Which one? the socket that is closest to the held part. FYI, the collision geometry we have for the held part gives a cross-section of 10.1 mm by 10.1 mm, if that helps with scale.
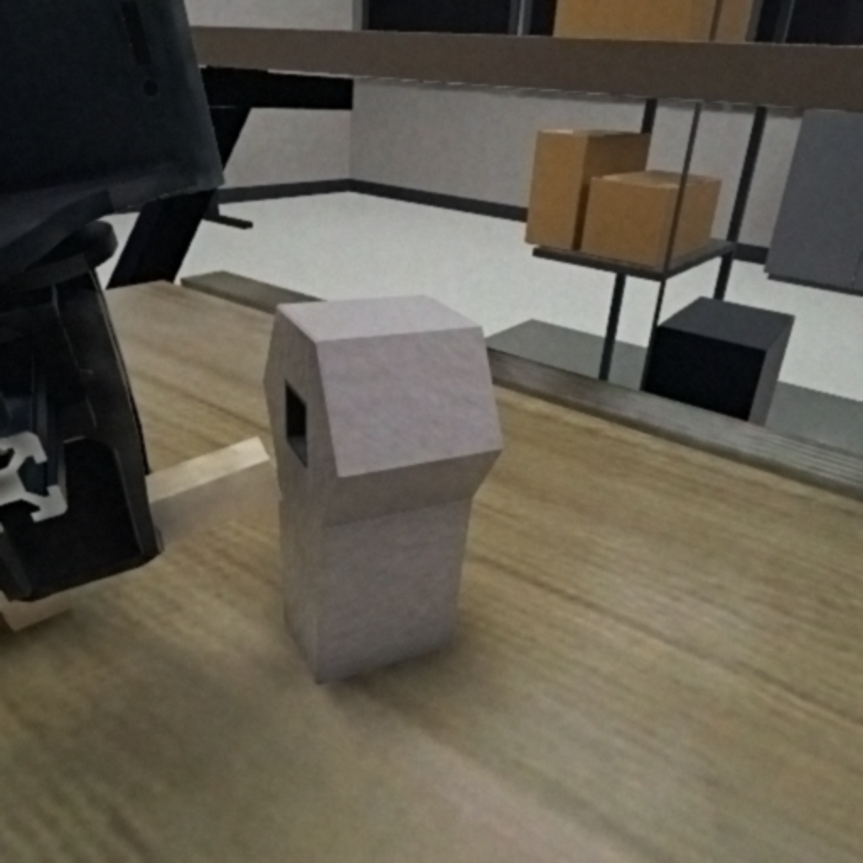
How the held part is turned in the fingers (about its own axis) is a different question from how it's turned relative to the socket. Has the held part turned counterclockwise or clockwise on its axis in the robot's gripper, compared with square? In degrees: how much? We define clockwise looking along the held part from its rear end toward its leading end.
0°
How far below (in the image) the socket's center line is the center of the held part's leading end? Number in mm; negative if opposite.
8
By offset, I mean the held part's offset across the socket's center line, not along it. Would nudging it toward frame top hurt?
No
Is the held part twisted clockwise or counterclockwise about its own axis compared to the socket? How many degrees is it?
clockwise, 1°
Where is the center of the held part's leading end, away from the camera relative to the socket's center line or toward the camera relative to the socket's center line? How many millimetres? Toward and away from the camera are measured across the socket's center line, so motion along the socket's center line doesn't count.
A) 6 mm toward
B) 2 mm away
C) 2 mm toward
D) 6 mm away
D
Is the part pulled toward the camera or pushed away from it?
pushed
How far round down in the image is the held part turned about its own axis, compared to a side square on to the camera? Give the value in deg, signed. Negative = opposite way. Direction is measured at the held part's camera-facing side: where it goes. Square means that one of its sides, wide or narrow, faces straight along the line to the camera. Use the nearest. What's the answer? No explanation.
31
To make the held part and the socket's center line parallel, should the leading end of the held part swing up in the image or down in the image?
down
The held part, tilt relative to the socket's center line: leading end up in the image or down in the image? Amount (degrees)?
up, 11°
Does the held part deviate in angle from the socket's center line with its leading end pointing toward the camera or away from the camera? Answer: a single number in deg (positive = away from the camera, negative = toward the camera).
-9
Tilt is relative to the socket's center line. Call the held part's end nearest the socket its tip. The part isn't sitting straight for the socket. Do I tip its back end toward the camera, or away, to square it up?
Toward
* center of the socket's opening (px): (295, 423)
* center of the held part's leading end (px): (270, 467)
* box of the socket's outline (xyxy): [286, 384, 305, 463]
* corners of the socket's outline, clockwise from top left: (286, 384), (305, 406), (305, 463), (287, 438)
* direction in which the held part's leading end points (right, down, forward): [0.90, -0.34, 0.29]
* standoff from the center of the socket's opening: 5 mm
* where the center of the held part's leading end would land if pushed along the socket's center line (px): (294, 464)
